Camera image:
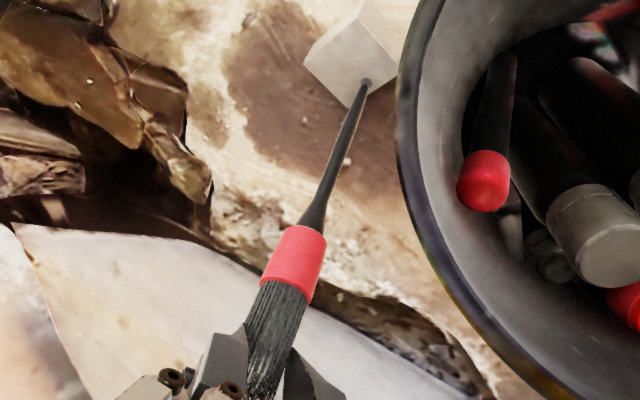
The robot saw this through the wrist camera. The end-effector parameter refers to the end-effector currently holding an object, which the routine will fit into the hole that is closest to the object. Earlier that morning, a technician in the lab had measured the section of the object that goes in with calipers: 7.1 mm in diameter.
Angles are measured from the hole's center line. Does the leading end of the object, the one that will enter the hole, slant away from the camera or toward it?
away
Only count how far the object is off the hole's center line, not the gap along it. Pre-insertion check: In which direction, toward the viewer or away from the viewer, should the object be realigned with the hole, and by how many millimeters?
Toward the viewer, 1.7 mm
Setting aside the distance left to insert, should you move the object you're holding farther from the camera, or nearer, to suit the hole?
Nearer
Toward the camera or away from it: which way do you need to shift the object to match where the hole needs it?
Toward
